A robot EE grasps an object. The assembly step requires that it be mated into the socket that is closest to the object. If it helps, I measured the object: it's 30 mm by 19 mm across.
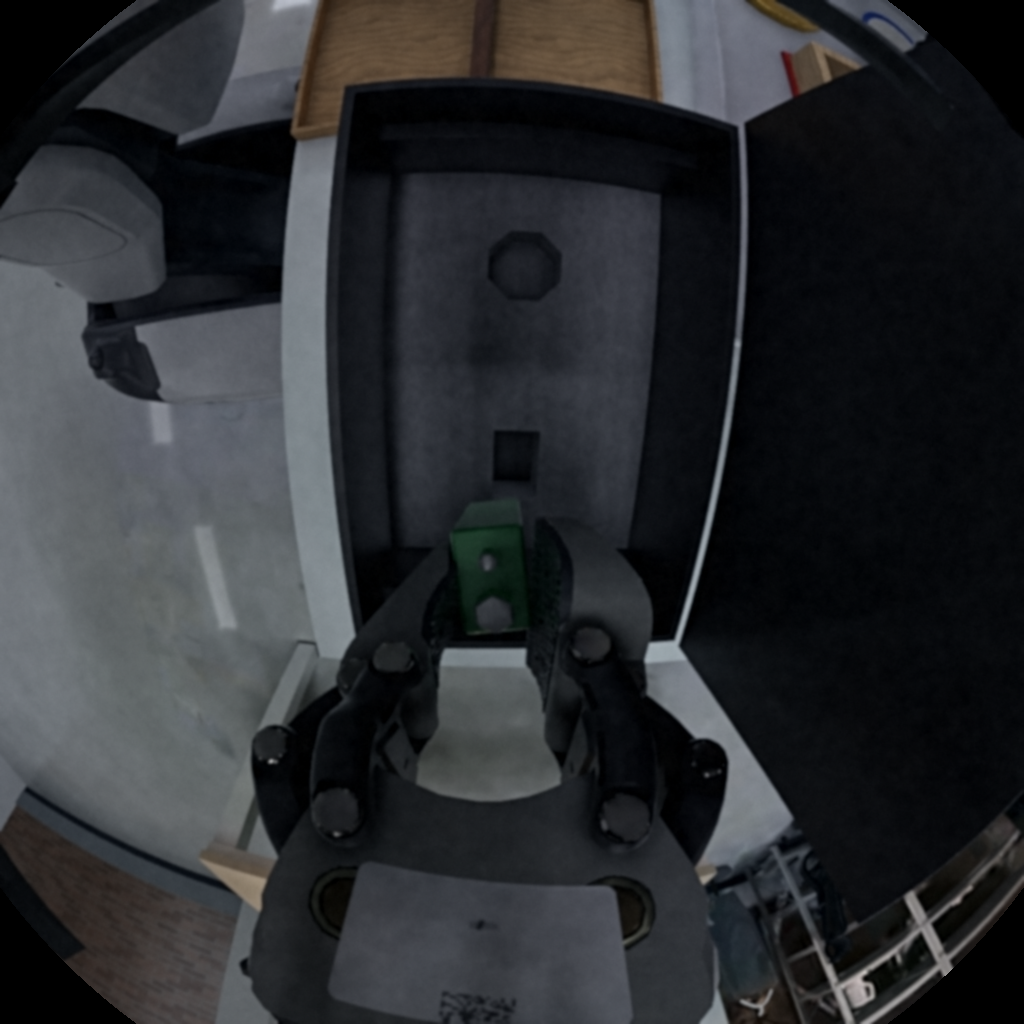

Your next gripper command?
Tilt the object's back end 14° away from the camera, pivoting on its leading end. Roll it 8° clockwise, as seen from its back end. Move the object 12.5 mm right and 14.1 mm toward the camera. Then guide it straight in.
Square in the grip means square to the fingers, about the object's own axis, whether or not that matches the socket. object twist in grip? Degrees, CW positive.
-7°
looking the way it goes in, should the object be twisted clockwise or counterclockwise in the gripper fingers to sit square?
clockwise
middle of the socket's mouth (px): (515, 464)
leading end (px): (497, 539)
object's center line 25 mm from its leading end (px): (495, 557)
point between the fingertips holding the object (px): (496, 550)
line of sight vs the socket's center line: 17°
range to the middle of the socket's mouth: 20.1 cm
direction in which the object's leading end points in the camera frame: [-0.01, -0.16, 0.99]
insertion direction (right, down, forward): [-0.07, -0.38, 0.92]
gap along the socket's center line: 45.4 mm
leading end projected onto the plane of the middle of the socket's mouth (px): (493, 497)
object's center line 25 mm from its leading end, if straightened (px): (500, 573)
